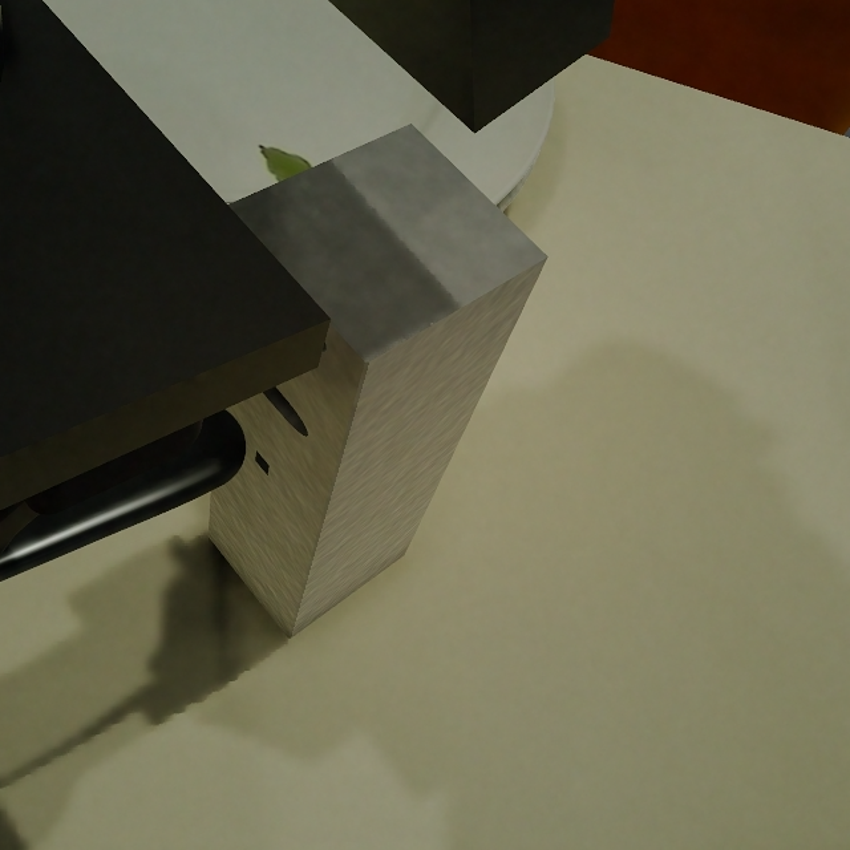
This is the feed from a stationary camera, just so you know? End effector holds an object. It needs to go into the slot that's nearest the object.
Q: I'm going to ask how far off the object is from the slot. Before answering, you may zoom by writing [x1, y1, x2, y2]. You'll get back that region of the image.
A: [180, 290, 360, 470]
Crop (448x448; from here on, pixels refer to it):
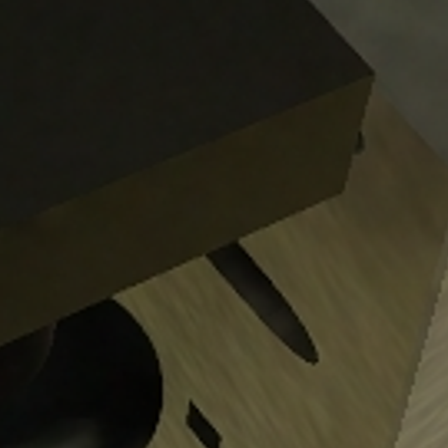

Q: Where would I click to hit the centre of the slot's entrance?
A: (228, 257)

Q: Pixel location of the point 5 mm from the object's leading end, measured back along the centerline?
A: (85, 352)

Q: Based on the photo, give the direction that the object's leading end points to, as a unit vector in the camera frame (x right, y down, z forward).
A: [0.72, -0.42, 0.55]

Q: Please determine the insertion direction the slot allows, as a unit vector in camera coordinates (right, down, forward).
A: [0.73, -0.48, 0.48]

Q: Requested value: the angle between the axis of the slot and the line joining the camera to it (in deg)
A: 68°

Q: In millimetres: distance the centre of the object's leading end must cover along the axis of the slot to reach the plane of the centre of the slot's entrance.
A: 9.9 mm

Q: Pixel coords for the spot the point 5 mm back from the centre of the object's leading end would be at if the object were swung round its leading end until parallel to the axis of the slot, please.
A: (86, 356)

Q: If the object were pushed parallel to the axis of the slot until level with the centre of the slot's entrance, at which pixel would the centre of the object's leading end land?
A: (242, 266)

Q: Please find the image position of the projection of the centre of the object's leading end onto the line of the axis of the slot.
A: (126, 315)

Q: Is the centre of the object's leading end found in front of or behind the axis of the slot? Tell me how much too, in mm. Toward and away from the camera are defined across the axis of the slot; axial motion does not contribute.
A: in front, 1.6 mm

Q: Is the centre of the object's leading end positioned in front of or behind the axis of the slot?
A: in front

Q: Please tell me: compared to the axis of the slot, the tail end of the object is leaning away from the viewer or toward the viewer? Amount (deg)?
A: toward, 4°

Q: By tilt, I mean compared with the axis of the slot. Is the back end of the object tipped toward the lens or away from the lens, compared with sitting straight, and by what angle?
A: Toward the lens, 4°

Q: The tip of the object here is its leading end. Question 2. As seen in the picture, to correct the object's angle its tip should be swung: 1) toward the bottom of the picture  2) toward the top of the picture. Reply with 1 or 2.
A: 2

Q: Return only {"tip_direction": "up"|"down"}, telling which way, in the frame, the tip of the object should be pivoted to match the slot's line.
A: {"tip_direction": "up"}

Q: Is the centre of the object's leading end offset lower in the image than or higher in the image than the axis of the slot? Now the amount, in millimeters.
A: lower, 1.2 mm
